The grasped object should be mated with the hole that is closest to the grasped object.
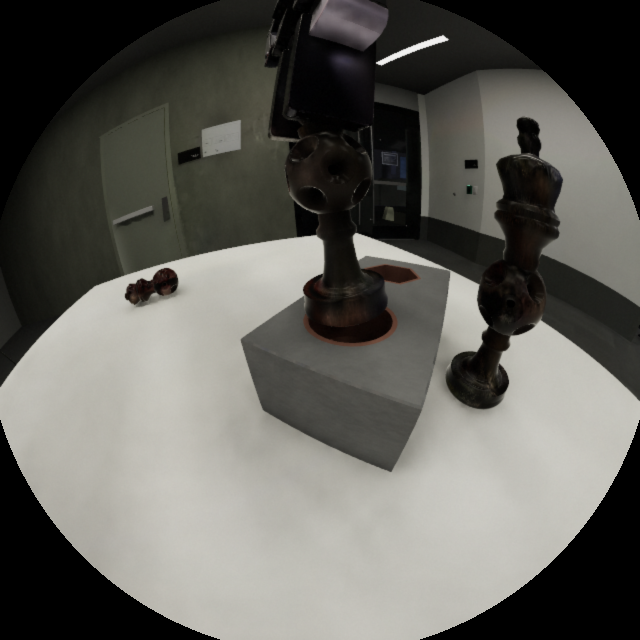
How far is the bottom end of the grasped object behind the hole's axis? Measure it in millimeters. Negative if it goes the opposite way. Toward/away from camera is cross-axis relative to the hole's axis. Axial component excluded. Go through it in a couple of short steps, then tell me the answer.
Lower end at (346, 304), hole at (350, 317)
Gap along the axis ≈ 4.2 mm
Pushed straight in, it lands at (346, 315)
Its miss has a component of 2.5 px away from the viewer
Scale that way ≈ 1.36 px/mm
Offset = 2.5 / 1.36 = 1.8 mm
=> 1.8
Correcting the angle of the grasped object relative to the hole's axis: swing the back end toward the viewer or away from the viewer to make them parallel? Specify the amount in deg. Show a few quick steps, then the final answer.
Lower end at (346, 304)
50 mm back along its center line: (324, 160)
If it were straight, that would be at (344, 159)
The difference has a component of 0.8 px toward the viewer
At about 0.49 px/mm, that's 0.8 / 0.49 = 1.6 mm
Its back end leans asin(1.6 / 50) = 2° that way, so its lower end points away from the viewer
=> 2 degrees away
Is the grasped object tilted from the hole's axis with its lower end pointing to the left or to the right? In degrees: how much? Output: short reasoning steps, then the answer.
Lower end at (346, 304)
50 mm back along its center line: (324, 160)
If it were straight, that would be at (344, 159)
The difference has a component of 19.5 px to the left
At about 3.33 px/mm, that's 19.5 / 3.33 = 5.9 mm
Its back end leans asin(5.9 / 50) = 7° that way, so its lower end points to the right
=> 7 degrees right
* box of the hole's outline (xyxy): [308, 299, 392, 342]
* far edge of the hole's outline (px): (350, 299)
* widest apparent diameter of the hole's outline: 84 px
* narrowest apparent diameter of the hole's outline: 43 px
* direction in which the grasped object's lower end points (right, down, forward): [0.16, 0.84, 0.52]
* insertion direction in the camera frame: [0.04, 0.86, 0.51]
